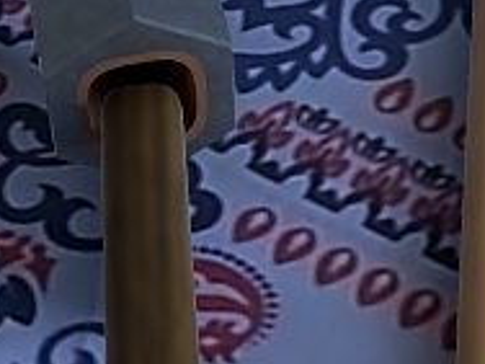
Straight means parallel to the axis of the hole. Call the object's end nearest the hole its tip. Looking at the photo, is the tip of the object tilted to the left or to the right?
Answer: To the right.
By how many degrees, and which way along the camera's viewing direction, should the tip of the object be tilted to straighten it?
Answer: 10.0° toward the camera
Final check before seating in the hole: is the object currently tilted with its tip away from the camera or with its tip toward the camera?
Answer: It is tilted with its tip 10.0° away from the camera.
